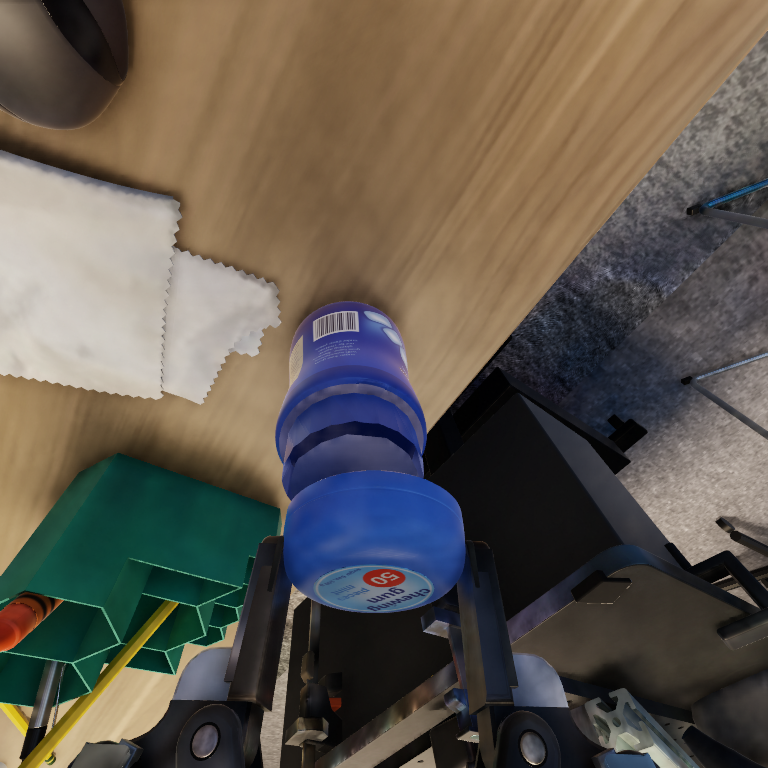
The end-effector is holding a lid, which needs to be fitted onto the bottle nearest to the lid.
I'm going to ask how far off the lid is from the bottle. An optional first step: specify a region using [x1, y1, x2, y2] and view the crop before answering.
[220, 320, 500, 600]
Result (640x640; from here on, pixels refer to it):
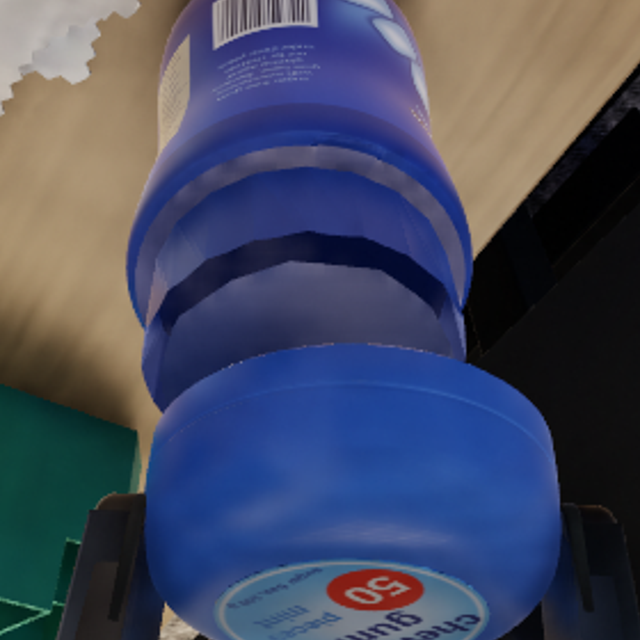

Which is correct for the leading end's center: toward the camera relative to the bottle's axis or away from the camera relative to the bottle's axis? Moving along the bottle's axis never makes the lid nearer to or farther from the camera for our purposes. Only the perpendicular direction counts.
Away

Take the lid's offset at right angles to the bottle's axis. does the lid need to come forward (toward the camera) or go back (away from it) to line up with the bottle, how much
forward, 3 mm

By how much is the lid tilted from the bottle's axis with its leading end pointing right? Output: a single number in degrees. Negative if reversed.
5

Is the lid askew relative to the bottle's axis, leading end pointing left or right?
Right

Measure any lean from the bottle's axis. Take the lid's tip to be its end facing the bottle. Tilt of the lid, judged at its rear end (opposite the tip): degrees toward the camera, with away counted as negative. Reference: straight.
-12°

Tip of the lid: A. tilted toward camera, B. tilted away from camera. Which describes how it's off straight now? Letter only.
A
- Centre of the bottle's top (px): (308, 377)
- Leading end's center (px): (353, 454)
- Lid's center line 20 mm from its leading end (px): (353, 607)
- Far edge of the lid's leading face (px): (360, 539)
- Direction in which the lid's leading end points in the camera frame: [-0.01, -0.69, 0.72]
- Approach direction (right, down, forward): [-0.10, -0.52, 0.85]
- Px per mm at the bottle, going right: 6.9
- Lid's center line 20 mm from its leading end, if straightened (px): (367, 589)
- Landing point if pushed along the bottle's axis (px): (347, 389)
